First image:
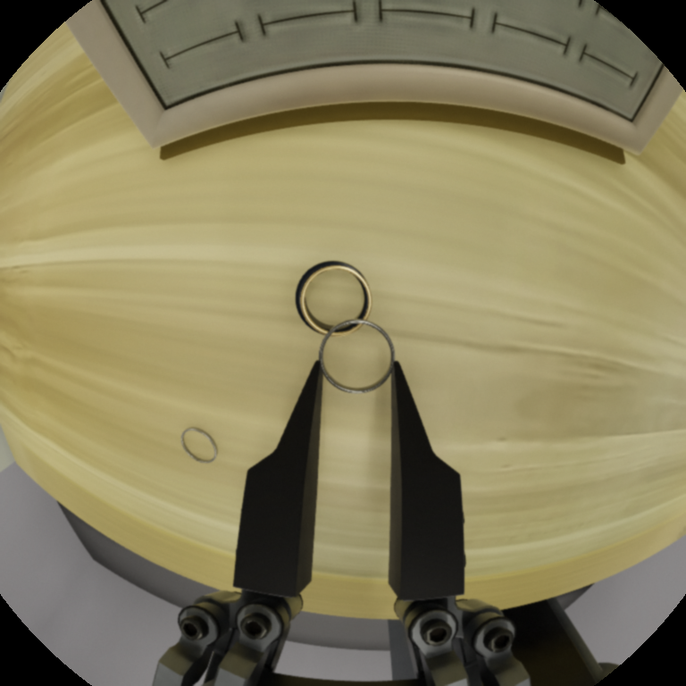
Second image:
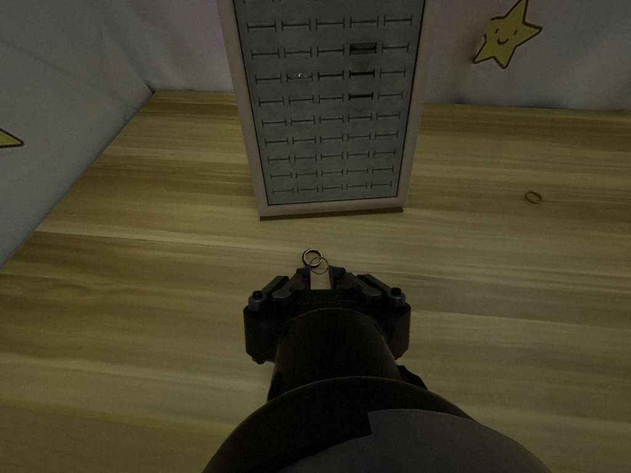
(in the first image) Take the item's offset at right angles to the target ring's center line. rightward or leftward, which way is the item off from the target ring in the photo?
rightward
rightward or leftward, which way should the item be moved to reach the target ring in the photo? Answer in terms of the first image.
leftward
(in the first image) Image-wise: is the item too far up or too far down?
Too far down
